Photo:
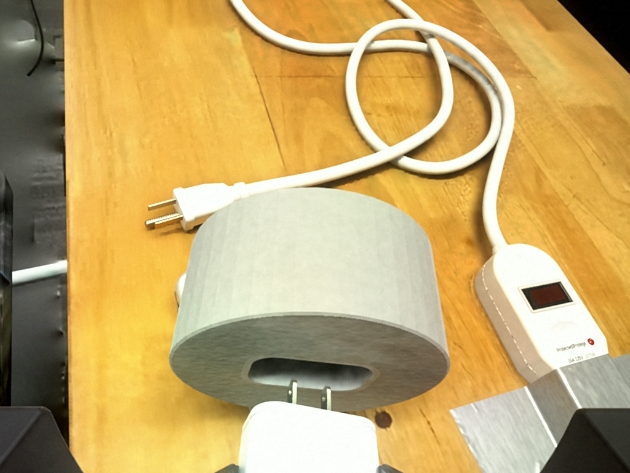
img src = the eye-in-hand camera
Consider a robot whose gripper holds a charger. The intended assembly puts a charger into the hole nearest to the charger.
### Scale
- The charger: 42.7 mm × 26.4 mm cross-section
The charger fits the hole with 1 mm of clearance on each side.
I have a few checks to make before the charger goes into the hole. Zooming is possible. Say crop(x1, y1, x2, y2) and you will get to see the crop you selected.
crop(210, 253, 430, 473)
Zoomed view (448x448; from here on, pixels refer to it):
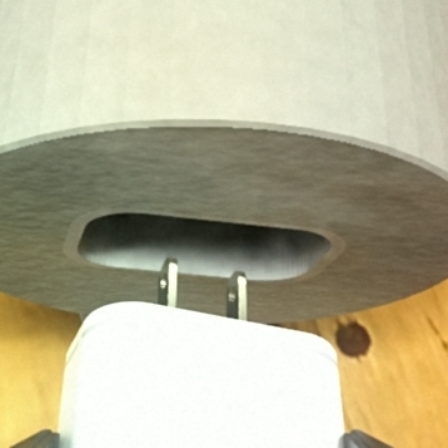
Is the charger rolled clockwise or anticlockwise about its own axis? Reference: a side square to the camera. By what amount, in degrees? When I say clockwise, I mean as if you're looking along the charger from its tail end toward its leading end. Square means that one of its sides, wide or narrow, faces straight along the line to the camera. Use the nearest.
Clockwise, 19°
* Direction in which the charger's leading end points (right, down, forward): [0.00, -0.66, 0.75]
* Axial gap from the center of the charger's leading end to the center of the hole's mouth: 4 mm
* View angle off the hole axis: 71°
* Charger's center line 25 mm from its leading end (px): (201, 410)
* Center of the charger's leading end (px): (202, 268)
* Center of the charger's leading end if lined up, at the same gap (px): (202, 273)
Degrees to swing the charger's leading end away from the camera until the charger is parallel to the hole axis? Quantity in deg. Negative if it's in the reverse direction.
-13
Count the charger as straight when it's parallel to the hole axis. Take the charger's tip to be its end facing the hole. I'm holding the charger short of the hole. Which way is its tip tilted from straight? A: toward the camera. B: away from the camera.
B
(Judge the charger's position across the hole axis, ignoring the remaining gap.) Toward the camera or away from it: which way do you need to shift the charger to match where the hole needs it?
Away
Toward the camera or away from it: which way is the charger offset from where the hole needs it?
Toward
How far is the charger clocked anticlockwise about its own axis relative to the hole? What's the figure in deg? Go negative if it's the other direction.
-6
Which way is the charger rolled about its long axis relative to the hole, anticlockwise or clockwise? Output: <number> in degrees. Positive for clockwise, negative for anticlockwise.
6
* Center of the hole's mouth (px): (202, 249)
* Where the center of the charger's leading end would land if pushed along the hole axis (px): (202, 243)
